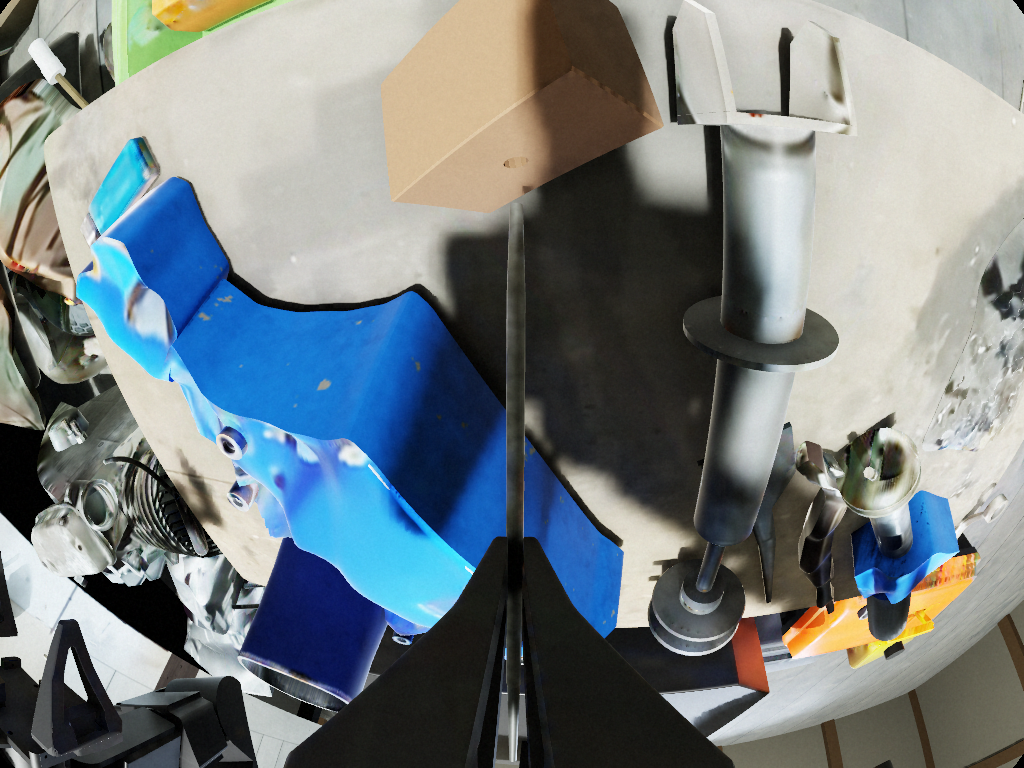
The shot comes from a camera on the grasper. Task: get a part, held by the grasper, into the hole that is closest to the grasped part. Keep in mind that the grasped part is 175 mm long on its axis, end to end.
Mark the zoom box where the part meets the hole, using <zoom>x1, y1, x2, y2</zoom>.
<zoom>420, 120, 670, 370</zoom>
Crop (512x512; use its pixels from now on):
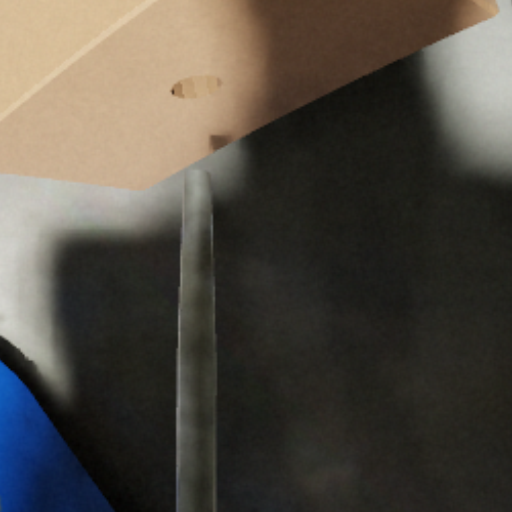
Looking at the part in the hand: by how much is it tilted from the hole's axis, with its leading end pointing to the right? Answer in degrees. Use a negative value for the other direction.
+10
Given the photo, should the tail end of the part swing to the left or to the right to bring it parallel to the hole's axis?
Right
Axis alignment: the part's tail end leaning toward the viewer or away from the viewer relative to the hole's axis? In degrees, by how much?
4° away
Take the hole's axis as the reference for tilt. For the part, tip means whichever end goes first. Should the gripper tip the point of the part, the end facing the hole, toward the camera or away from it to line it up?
Away from it
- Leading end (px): (197, 173)
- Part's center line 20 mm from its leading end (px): (196, 347)
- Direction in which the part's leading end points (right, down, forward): [0.00, -0.99, -0.11]
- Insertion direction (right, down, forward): [-0.17, -0.98, -0.03]
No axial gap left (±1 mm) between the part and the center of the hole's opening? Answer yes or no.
No
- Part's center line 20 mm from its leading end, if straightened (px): (229, 342)
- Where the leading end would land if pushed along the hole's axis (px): (180, 88)
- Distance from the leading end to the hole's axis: 0.0019 m
